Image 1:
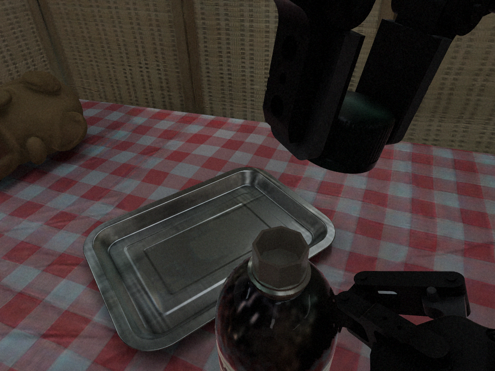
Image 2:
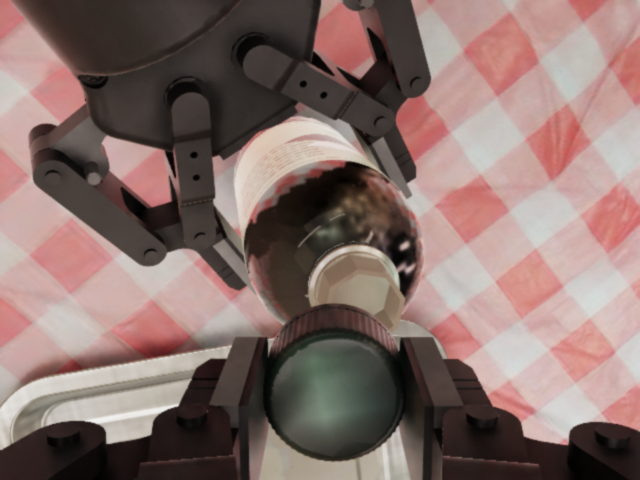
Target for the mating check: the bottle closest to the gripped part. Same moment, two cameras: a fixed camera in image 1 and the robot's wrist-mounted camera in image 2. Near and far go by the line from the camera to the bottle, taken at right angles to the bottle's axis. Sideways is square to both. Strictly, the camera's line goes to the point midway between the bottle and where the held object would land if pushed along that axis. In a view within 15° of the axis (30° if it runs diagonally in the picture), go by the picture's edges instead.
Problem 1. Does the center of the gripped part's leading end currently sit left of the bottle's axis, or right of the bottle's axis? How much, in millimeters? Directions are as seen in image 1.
right, 16.5 mm
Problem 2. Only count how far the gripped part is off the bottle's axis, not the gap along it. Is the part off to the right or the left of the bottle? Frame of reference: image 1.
It's off to the right.
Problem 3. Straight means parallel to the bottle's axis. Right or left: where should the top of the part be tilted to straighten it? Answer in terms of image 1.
left
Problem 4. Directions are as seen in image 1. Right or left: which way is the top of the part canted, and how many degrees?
Right, 10 degrees
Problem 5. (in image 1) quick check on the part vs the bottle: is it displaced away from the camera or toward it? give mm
away from the camera, 6.2 mm
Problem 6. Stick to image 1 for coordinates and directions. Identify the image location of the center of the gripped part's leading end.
(334, 149)
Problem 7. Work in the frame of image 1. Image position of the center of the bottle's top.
(280, 245)
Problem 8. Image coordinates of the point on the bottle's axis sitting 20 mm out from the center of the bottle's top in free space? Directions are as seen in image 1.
(282, 210)
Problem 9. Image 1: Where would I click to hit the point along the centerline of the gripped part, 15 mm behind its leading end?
(348, 110)
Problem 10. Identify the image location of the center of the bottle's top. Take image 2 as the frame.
(364, 308)
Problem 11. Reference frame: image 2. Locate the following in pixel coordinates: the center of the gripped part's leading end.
(334, 365)
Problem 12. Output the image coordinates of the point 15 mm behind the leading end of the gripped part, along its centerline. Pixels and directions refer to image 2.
(334, 394)
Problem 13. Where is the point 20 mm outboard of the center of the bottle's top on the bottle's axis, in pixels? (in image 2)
(380, 337)
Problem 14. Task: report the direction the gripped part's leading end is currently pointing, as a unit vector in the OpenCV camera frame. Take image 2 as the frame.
[0.01, -0.22, 0.98]
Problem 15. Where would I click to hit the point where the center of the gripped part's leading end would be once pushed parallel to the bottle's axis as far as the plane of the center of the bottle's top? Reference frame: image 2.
(307, 292)
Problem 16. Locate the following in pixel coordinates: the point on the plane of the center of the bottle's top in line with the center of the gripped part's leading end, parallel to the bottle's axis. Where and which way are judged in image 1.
(320, 240)
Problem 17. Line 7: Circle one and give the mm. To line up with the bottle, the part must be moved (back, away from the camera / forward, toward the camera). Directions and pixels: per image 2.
Back, away from the camera, 11.9 mm
